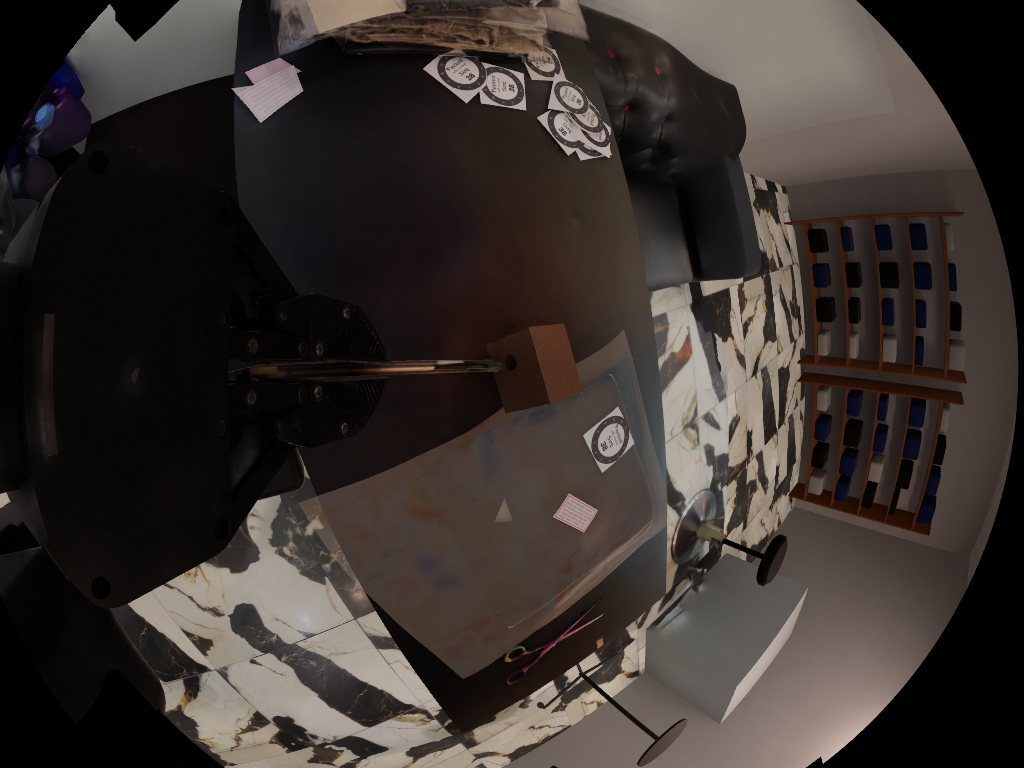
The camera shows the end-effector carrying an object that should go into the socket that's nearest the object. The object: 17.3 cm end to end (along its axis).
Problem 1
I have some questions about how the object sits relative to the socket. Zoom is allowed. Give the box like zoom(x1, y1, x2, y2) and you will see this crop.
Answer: zoom(450, 330, 550, 430)
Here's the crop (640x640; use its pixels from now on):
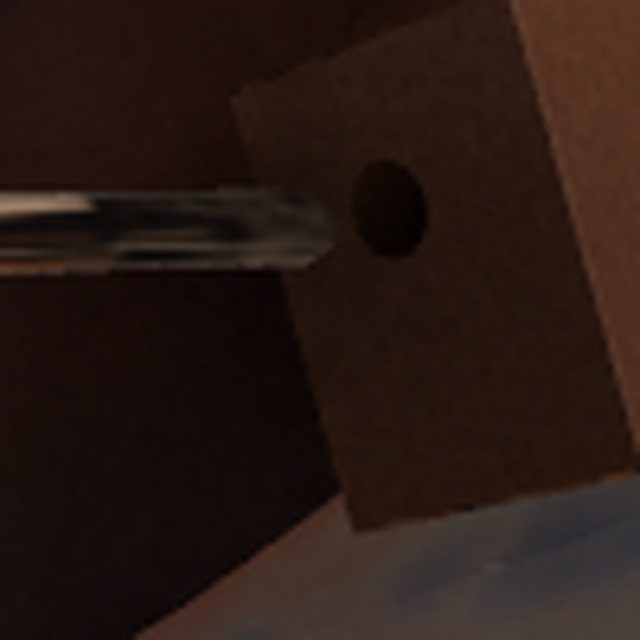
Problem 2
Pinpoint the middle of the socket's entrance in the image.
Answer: (388, 209)
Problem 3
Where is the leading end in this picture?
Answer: (320, 226)
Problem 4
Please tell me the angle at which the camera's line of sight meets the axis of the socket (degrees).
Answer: 41.9
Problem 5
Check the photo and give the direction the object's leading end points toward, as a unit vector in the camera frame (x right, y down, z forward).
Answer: [0.76, -0.05, 0.65]
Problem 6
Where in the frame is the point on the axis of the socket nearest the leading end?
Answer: (337, 220)
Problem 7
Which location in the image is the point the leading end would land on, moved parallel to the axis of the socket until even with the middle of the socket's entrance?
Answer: (371, 215)
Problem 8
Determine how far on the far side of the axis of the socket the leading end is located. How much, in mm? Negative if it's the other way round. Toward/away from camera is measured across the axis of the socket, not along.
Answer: 3
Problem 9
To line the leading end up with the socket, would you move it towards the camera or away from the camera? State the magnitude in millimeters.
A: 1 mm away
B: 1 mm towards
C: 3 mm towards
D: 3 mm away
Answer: C
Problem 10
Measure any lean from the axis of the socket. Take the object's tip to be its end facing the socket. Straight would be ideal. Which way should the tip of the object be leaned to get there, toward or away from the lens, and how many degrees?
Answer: Away from the lens, 7.4°
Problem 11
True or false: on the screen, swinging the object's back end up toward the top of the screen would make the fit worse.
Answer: True
